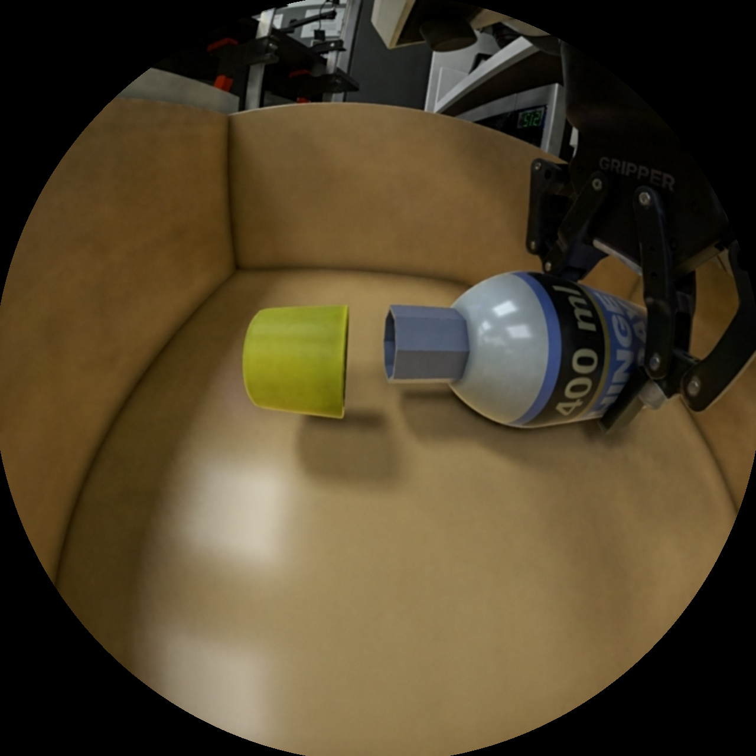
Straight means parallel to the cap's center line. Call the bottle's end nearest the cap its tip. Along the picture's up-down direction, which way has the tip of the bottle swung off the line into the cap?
Downward
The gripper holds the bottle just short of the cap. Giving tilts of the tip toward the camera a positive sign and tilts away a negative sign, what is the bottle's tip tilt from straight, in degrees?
+2°
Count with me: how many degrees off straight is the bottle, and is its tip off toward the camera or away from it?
2 degrees, toward the camera.
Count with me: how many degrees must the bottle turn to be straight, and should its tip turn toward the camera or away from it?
2 degrees, away from the camera.
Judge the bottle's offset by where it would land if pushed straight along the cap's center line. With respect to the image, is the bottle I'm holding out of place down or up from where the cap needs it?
up
